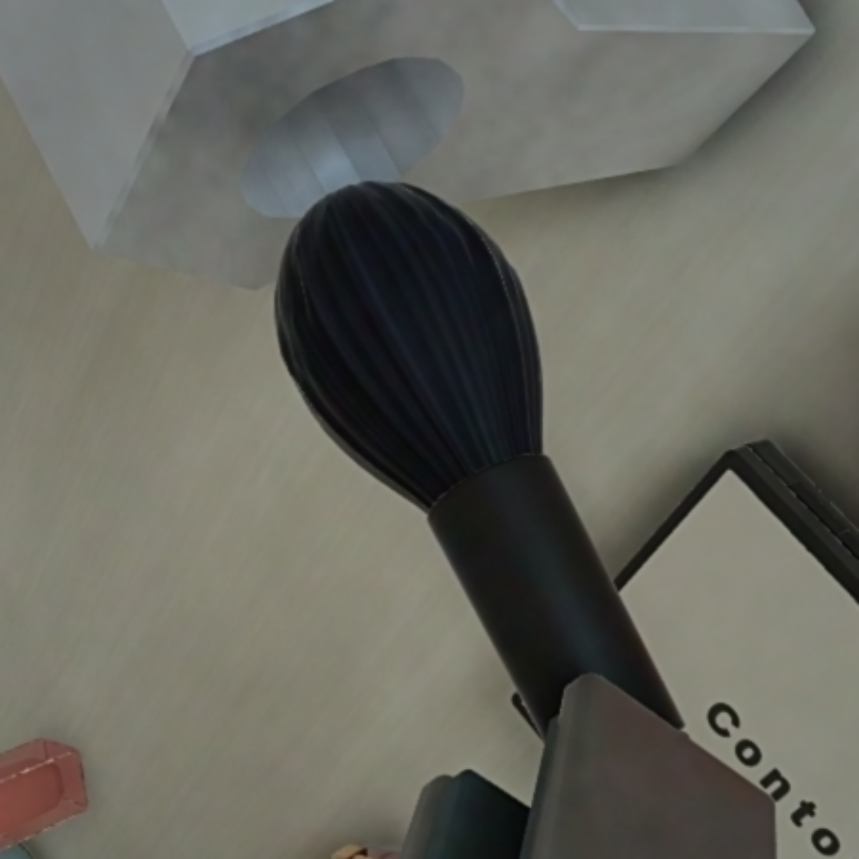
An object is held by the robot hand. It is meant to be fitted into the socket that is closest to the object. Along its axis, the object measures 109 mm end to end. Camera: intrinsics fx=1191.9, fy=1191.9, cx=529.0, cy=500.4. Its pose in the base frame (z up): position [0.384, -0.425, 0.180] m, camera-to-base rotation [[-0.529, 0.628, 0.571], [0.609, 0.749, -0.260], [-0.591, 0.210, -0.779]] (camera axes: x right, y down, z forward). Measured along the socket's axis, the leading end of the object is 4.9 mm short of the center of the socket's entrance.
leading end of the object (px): (341, 207)
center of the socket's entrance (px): (355, 142)
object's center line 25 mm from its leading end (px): (435, 387)
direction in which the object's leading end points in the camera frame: [-0.45, -0.85, 0.28]
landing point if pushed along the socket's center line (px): (321, 171)
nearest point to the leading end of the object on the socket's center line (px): (376, 178)
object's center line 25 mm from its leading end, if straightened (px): (445, 394)

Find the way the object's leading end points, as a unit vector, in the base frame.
[-0.14, -0.98, -0.13]

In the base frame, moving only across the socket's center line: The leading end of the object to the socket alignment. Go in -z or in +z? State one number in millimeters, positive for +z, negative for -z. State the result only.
-1.4

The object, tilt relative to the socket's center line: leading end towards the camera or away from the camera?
away

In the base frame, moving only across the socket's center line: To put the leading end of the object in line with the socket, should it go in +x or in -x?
-x

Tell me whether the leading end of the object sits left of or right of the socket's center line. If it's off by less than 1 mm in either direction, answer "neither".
left

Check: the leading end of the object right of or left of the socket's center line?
left

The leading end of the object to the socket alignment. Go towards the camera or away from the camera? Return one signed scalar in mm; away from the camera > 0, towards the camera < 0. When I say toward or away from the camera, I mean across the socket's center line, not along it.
-2.2

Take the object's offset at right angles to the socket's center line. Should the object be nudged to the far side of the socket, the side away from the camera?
No

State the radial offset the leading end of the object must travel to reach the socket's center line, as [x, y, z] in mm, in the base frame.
[-5.2, 1.1, -1.4]

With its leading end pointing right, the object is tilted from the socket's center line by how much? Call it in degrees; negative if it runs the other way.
1
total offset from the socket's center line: 5.5 mm
